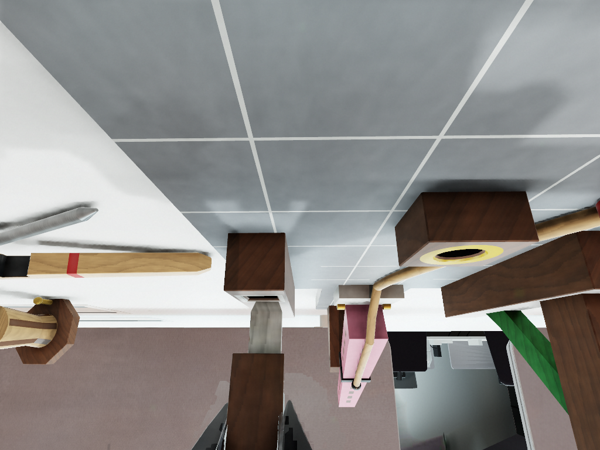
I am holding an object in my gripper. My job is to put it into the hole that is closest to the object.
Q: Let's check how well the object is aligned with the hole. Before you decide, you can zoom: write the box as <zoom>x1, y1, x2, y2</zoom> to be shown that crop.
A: <zoom>170, 270, 350, 450</zoom>
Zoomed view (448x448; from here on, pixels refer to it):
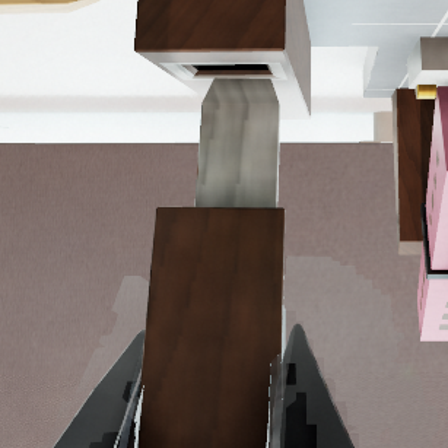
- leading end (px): (244, 86)
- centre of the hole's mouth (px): (228, 71)
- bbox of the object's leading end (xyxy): [209, 77, 275, 94]
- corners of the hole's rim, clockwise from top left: (178, 65), (264, 64), (272, 77), (195, 77)
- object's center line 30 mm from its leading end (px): (231, 338)
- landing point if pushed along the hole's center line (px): (244, 70)
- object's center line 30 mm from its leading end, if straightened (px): (236, 335)
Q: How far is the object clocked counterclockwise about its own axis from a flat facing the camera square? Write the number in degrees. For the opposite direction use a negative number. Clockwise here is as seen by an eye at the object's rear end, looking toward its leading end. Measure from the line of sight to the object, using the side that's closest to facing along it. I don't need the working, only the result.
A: 3
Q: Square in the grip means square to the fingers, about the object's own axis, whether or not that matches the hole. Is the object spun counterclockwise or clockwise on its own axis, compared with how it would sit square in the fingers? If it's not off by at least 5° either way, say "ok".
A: ok
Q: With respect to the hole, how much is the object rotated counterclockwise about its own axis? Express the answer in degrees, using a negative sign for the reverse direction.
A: -3
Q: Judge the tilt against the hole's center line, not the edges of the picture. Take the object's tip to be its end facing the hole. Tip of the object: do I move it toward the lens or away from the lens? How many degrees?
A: Toward the lens, 5°
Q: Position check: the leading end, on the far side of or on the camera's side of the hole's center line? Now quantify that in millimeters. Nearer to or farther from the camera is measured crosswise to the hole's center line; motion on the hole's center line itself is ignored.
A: camera's side, 2 mm
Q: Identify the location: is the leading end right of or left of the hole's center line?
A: right
